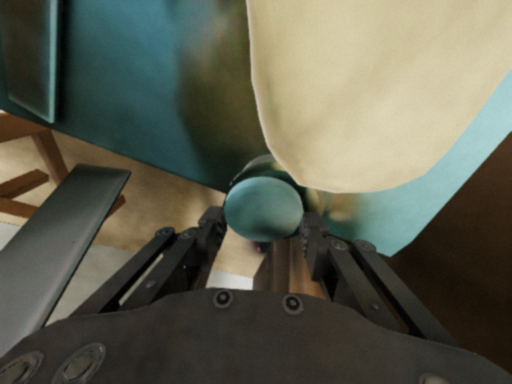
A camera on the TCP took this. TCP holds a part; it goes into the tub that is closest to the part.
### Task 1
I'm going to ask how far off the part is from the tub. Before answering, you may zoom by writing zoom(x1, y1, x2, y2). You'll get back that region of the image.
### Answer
zoom(140, 20, 390, 270)
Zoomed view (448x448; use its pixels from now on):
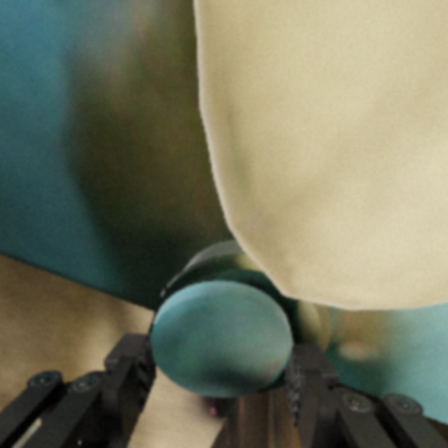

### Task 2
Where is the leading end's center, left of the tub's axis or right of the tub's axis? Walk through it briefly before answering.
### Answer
Leading end at [221, 333], tub at [238, 337]
Gap along the axis ≈ 17.3 mm
Pushed straight in, it lands at [223, 303]
Its miss has a component of 16.6 px left
Scale that way ≈ 2.54 px/mm
Offset = 16.6 / 2.54 = 6.5 mm
=> Left

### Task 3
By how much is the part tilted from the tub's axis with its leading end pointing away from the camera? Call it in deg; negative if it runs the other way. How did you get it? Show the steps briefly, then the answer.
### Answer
Leading end at [221, 333]
10 mm back along its center line: [219, 355]
If it were straight, that would be at [219, 354]
The difference has a component of 0.7 px away from the camera
At about 2.33 px/mm, that's 0.7 / 2.33 = 0.3 mm
Its back end leans asin(0.3 / 10) = 2° that way, so its leading end points toward the camera
=> -2

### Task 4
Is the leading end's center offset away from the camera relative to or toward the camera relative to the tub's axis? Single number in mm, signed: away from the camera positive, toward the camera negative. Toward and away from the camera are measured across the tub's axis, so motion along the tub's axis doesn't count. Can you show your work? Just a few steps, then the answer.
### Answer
Leading end at [221, 333], tub at [238, 337]
Gap along the axis ≈ 17.3 mm
Pushed straight in, it lands at [223, 303]
Its miss has a component of 33.7 px toward the camera
Scale that way ≈ 1.98 px/mm
Offset = 33.7 / 1.98 = 17.0 mm
=> -17.0

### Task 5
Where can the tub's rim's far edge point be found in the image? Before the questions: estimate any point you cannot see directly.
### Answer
[235, 388]

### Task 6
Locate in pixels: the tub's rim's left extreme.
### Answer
[162, 333]

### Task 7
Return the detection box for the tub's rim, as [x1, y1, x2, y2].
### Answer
[162, 268, 320, 387]

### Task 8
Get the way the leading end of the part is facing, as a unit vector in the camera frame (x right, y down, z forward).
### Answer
[0.07, -0.62, 0.78]
